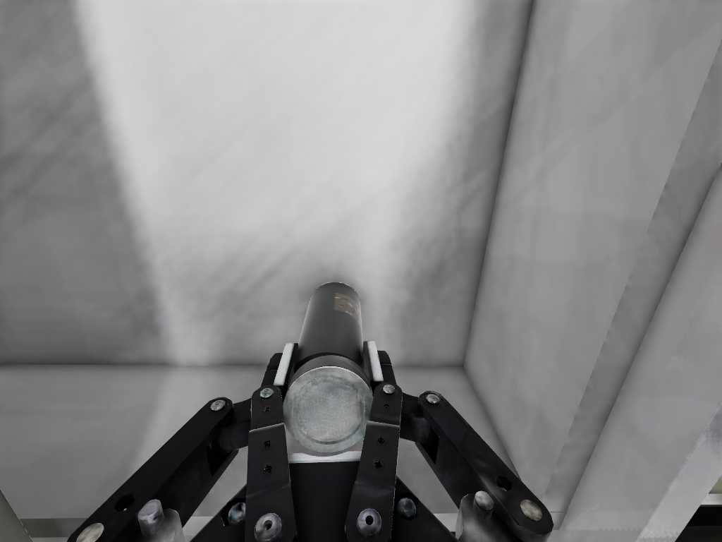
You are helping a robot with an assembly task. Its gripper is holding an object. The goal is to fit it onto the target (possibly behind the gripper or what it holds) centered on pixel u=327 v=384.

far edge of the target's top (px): [324, 412]

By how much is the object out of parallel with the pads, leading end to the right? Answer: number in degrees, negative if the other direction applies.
0.8
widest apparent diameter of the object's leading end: 84 px
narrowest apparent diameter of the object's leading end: 78 px

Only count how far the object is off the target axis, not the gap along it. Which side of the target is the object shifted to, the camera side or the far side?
The camera side, 5 mm.

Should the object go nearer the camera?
No
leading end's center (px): [330, 395]

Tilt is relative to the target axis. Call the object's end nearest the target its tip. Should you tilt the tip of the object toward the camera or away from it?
toward
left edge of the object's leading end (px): [287, 392]
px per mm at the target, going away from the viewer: 1.5
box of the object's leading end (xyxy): [287, 355, 371, 434]
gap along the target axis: 13 mm
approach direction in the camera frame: [-0.03, -0.37, 0.93]
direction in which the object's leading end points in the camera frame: [-0.05, -0.12, 0.99]
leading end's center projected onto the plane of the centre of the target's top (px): [331, 377]
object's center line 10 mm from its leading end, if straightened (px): [328, 411]
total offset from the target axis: 5 mm
